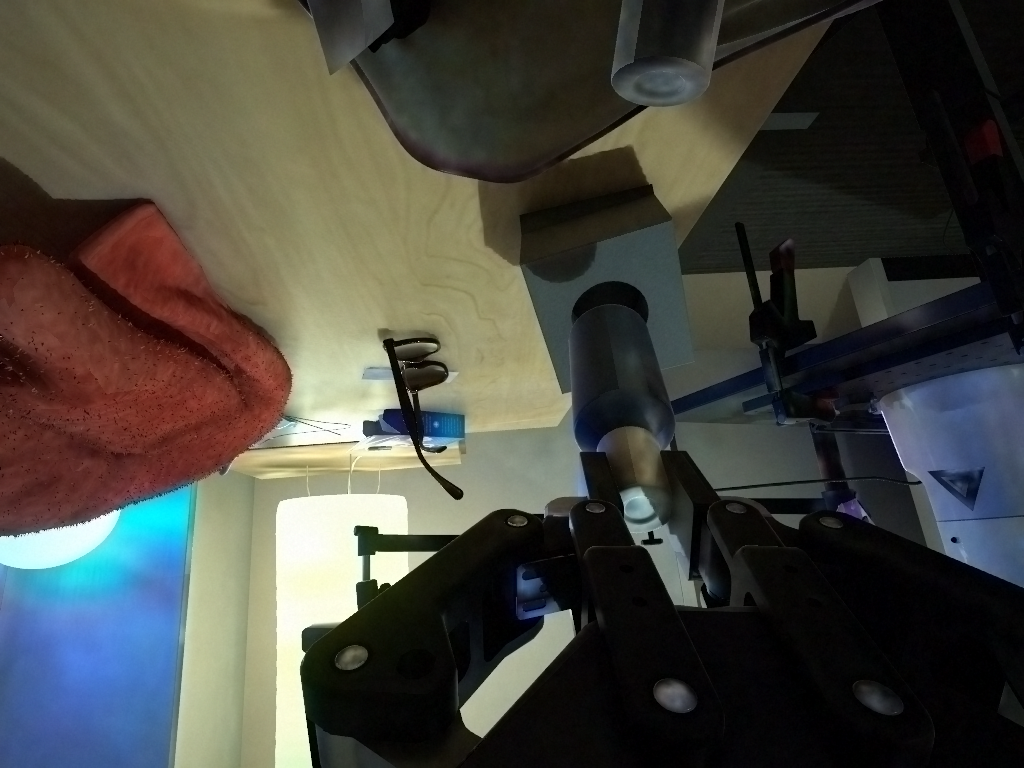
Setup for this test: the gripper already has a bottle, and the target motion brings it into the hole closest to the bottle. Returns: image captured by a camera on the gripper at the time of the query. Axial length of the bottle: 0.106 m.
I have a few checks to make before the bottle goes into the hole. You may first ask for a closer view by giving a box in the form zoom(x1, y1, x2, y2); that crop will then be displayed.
zoom(460, 190, 820, 550)
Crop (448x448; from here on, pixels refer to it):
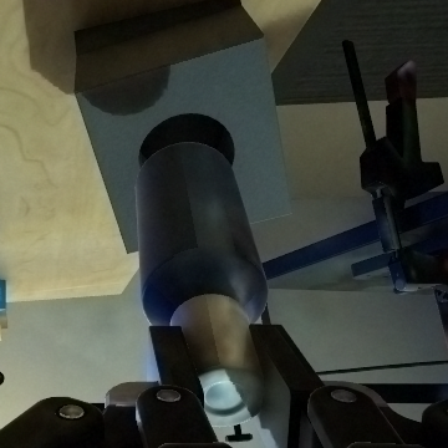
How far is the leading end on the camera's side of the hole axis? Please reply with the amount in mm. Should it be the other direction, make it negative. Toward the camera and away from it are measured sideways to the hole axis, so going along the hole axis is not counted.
5.8
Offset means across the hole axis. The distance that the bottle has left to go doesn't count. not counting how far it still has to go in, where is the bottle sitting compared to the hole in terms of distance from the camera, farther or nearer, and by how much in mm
nearer, 5.8 mm
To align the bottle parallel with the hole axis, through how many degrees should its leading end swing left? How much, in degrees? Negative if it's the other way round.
1
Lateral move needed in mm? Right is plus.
3.3 mm
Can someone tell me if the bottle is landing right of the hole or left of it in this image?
It's landing left of it.
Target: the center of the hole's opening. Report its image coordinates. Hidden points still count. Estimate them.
(186, 157)
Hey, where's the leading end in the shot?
(183, 183)
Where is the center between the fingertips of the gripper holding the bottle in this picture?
(212, 360)
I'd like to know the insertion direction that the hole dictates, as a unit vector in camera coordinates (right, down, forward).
[0.04, -0.54, 0.84]
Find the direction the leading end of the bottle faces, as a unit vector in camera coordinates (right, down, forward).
[0.05, -0.55, 0.83]
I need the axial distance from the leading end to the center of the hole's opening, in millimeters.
31.4 mm
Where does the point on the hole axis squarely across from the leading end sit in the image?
(196, 194)
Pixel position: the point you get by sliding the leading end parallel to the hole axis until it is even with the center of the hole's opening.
(175, 147)
